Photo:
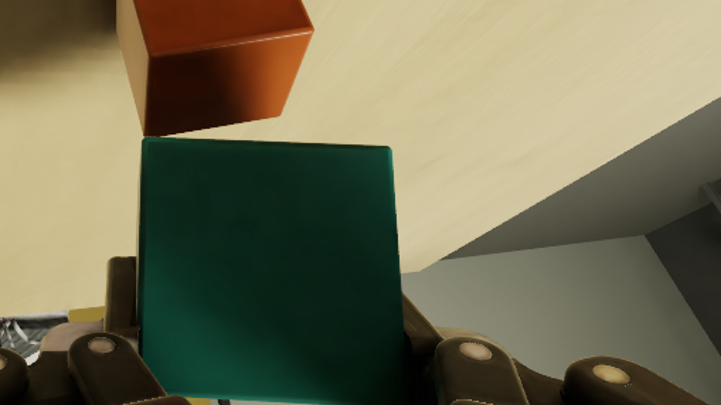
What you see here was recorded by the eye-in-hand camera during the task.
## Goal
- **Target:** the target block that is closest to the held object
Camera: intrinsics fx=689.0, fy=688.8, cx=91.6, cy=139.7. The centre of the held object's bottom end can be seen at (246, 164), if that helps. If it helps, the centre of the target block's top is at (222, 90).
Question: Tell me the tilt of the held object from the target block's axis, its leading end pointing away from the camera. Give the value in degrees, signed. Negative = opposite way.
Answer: -11
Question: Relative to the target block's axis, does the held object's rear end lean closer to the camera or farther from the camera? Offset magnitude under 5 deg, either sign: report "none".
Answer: farther
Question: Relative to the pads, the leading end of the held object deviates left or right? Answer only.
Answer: right
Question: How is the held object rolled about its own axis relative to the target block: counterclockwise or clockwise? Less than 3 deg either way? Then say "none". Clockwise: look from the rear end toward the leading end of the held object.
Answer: none
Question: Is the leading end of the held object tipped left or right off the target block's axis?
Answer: right
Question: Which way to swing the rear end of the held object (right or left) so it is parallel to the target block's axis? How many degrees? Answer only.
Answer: right, 17 deg
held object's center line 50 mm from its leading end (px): (247, 387)
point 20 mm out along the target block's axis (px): (245, 160)
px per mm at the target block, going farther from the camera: 2.0
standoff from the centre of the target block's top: 21 mm
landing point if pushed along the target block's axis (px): (222, 90)
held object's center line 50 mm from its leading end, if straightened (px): (317, 381)
